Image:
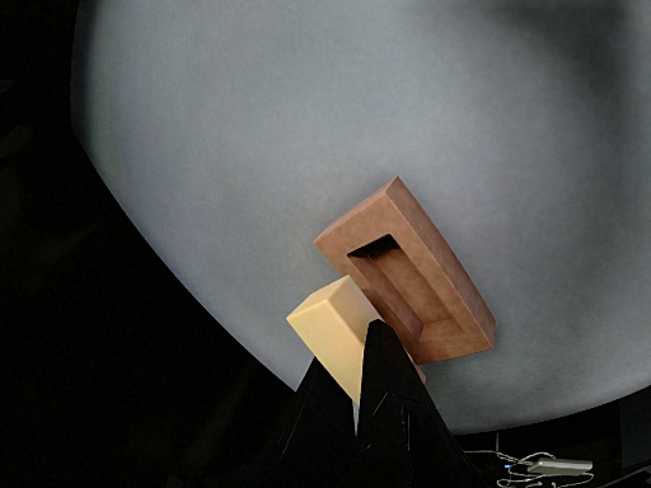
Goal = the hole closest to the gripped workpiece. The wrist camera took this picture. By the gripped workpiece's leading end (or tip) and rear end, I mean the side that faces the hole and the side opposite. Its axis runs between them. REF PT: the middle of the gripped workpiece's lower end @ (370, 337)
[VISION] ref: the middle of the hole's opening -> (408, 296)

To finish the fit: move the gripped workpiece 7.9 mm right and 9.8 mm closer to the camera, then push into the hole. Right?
No. Tilt the gripped workpiece's rear end 14° farther from the camera, pivoting on its leading end. Then make that move, and push it straight in.
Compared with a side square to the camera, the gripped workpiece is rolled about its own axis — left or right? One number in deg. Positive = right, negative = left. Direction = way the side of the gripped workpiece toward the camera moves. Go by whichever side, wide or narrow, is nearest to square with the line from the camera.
32
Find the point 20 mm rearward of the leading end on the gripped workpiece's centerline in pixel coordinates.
(354, 367)
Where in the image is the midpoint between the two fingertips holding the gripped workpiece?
(354, 336)
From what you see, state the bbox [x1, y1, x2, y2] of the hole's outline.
[346, 235, 464, 341]
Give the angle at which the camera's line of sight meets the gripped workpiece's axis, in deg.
41°
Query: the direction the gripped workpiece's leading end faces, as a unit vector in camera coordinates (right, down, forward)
[0.43, -0.31, 0.85]
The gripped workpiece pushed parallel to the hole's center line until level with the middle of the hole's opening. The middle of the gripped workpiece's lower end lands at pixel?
(387, 302)
